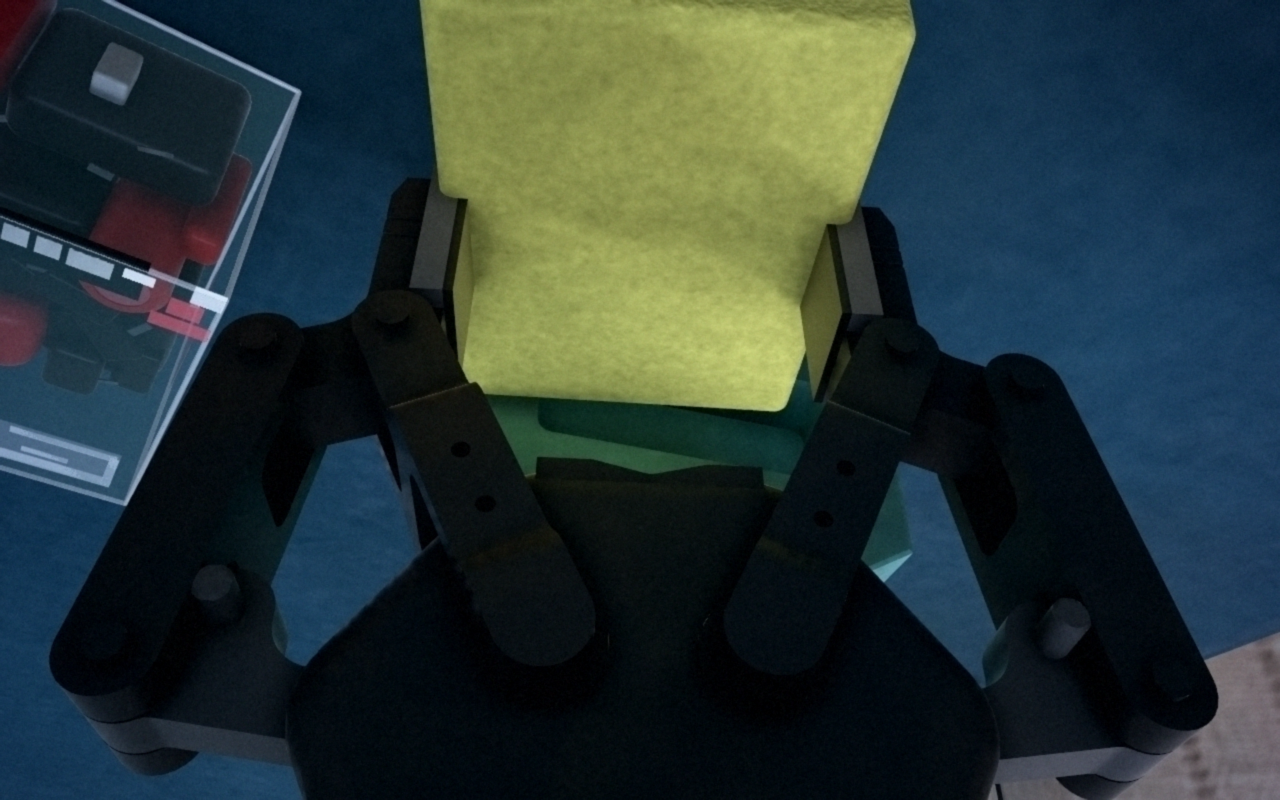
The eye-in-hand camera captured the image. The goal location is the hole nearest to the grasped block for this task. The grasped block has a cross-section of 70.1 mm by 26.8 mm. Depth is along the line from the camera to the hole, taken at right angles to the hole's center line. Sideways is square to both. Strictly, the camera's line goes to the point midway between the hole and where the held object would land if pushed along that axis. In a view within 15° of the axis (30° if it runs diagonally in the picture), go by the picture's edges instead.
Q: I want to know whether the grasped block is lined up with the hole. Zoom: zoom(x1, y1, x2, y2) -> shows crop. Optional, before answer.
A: zoom(200, 0, 980, 780)
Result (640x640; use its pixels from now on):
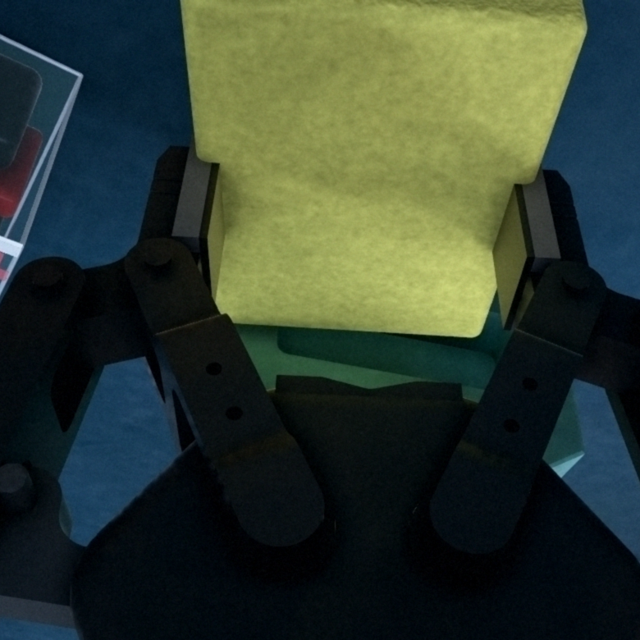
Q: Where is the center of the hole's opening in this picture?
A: x=406, y=333
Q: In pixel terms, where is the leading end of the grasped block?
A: x=349, y=293
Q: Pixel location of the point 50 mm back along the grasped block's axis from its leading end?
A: x=364, y=159
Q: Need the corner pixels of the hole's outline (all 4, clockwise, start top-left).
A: x=283, y=269, x=519, y=317, x=530, y=398, x=276, y=351
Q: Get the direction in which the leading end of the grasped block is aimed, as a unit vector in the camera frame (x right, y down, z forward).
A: [-0.08, 0.56, 0.82]
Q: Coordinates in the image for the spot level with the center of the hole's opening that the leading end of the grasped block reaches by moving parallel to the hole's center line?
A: x=341, y=311
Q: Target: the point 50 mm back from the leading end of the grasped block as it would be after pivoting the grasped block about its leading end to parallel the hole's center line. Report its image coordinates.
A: x=410, y=155
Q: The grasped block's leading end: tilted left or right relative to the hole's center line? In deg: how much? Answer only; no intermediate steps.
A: Right, 10 deg
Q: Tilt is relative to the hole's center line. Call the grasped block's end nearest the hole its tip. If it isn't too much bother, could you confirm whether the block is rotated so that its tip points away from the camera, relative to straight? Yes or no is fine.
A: Yes
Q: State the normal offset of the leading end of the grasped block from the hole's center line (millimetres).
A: 19.2 mm
